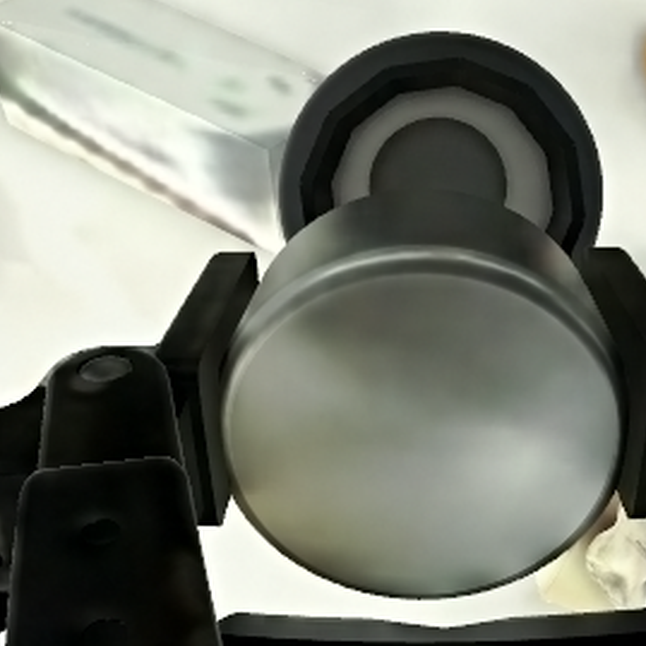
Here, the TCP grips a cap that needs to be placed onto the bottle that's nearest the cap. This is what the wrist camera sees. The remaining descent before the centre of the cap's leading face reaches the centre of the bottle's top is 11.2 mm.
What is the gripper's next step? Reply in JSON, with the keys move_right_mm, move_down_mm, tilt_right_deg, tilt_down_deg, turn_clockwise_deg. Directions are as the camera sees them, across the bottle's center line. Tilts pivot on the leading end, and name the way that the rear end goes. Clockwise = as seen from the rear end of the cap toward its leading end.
{"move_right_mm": 3.0, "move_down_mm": -22.0, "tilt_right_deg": 0, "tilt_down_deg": -14, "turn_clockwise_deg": 0}
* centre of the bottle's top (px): (442, 200)
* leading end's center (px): (421, 359)
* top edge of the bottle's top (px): (442, 56)
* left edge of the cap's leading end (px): (246, 356)
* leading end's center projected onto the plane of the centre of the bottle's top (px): (422, 343)
